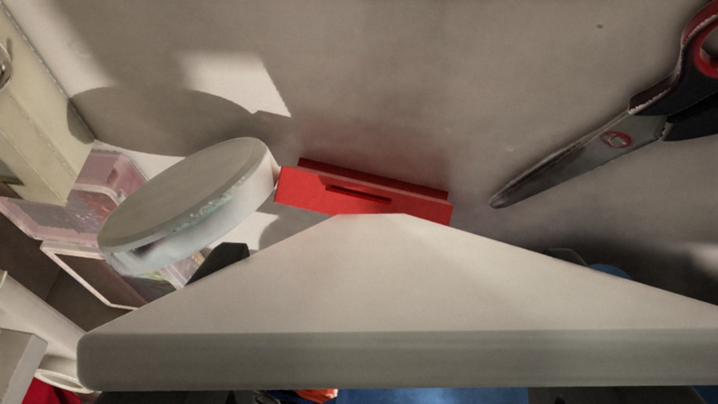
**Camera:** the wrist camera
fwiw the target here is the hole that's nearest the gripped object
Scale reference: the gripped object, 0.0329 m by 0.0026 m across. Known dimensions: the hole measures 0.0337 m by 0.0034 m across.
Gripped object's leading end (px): (371, 216)
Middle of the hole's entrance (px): (358, 194)
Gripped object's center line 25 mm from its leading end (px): (371, 217)
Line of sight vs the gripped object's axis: 1 deg
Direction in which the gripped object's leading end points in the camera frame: [0.01, 0.00, 1.00]
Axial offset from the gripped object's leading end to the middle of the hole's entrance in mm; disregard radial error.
Unclear when looking along the axis: about 0 to 19 mm. A look from the side would settle it.
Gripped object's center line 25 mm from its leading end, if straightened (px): (368, 220)
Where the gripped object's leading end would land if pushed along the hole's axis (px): (372, 214)
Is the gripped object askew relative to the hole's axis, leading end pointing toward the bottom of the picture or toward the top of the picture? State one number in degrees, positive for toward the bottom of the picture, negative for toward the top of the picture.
3
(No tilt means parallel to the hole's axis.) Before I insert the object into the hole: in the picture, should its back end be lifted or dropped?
Dropped
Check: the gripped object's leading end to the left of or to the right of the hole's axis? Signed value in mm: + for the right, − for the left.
7.1
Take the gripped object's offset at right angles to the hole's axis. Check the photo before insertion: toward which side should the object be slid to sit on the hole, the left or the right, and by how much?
The left, 7.1 mm
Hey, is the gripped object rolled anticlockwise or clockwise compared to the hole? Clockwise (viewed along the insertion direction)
Anticlockwise
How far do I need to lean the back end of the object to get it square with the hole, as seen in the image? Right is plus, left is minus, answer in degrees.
-3°
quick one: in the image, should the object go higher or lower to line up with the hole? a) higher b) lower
a
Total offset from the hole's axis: 12.4 mm
